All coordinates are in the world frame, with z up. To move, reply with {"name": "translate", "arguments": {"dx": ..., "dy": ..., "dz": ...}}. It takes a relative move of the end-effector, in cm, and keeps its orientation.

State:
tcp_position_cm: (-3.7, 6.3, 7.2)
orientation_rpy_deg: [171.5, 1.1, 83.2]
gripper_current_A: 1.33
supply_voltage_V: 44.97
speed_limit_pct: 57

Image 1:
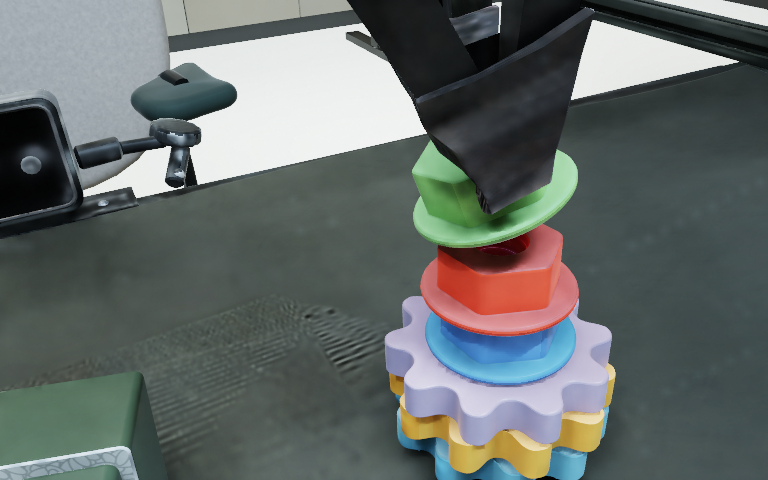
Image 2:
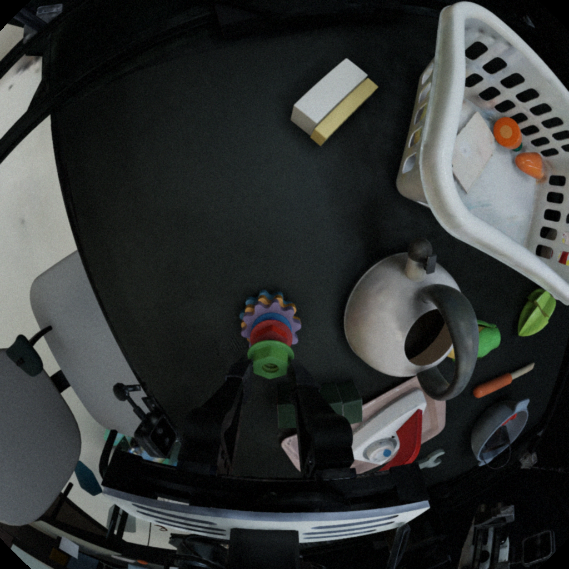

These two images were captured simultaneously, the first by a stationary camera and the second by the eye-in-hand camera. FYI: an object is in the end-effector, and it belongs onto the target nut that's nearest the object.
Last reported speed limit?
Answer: 57%
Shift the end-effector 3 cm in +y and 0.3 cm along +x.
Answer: {"name": "translate", "arguments": {"dx": 0.3, "dy": 3.0, "dz": 0.0}}
